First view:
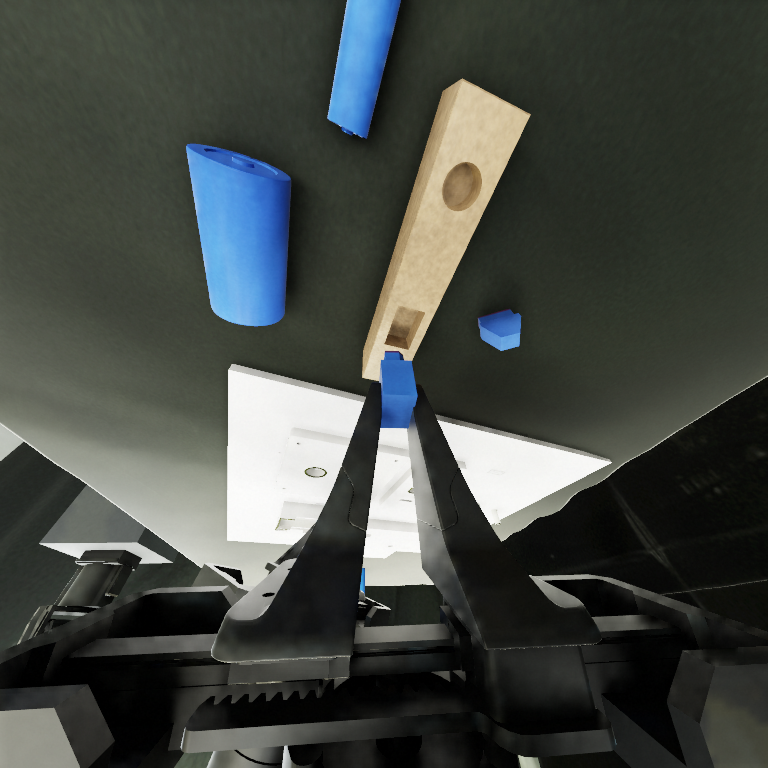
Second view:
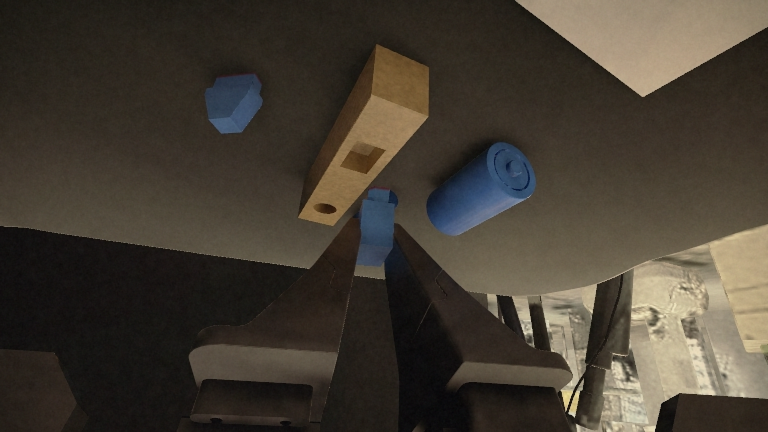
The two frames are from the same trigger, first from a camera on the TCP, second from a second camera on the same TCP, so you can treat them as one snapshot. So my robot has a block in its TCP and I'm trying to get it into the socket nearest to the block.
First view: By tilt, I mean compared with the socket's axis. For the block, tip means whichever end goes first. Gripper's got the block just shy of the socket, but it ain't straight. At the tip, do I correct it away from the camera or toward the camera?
Away
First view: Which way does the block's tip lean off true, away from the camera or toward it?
Toward
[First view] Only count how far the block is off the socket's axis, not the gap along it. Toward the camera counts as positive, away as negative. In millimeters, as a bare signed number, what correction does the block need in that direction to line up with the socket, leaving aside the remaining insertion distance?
3.9
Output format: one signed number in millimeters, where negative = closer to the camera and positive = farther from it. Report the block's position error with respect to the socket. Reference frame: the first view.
3.9
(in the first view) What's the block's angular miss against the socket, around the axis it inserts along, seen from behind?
13.2 degrees counterclockwise
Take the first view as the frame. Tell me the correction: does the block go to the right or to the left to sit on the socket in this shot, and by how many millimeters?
To the right, 8.0 millimeters
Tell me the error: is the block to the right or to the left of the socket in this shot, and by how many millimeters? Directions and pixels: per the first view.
To the left, 8.0 millimeters
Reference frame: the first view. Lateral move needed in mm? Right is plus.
8.0 mm
